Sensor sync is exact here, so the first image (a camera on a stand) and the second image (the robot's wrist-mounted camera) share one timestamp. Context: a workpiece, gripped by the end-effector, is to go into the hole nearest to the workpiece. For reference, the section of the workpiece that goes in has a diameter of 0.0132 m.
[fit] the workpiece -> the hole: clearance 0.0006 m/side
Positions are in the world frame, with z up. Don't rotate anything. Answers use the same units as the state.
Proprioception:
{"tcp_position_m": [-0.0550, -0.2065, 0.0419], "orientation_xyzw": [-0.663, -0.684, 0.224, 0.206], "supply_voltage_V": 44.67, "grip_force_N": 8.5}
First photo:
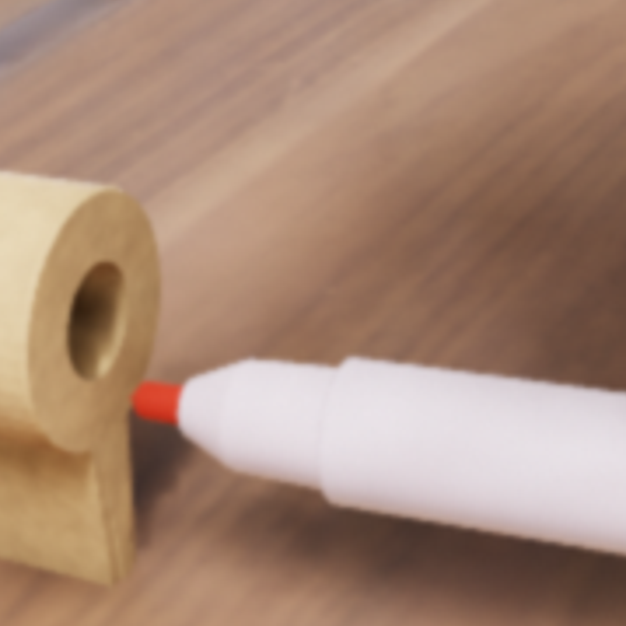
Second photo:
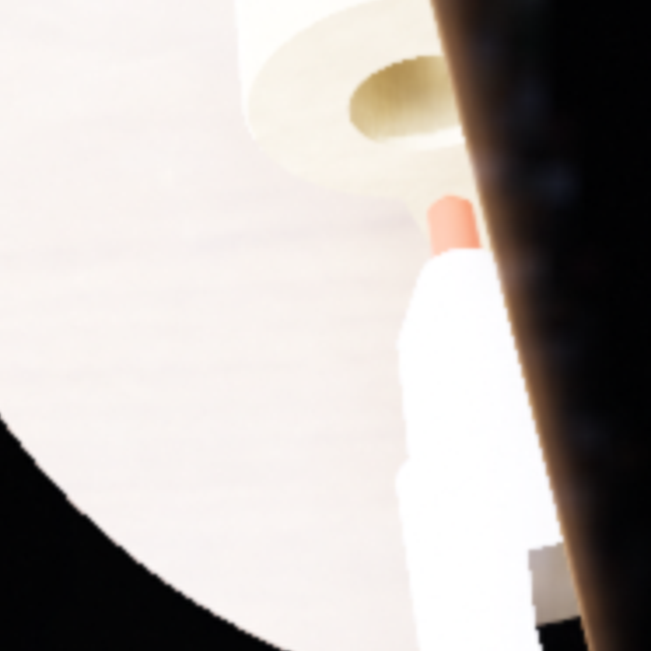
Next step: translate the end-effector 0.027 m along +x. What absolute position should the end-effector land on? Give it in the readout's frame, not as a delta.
[-0.0280, -0.2065, 0.0419]
